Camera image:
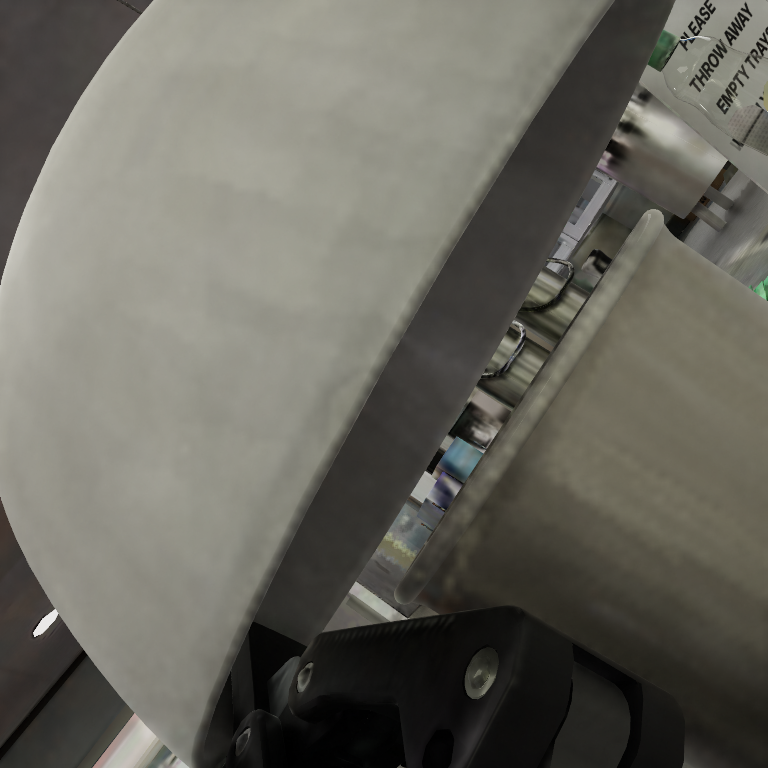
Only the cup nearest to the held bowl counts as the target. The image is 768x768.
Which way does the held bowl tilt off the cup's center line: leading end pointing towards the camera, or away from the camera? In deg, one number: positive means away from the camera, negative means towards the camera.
0.4
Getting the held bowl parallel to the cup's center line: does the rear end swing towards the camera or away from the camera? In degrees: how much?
away, 0.4°
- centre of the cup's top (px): x=516, y=405
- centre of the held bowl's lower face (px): x=461, y=372
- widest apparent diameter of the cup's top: 465 px
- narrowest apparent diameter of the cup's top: 8 px
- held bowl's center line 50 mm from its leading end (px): x=260, y=257
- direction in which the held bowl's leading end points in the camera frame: [0.85, 0.50, -0.16]
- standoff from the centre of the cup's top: 13 mm
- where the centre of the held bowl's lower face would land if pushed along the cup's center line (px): x=515, y=407
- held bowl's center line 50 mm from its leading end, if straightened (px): x=267, y=247
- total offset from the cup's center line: 1 mm
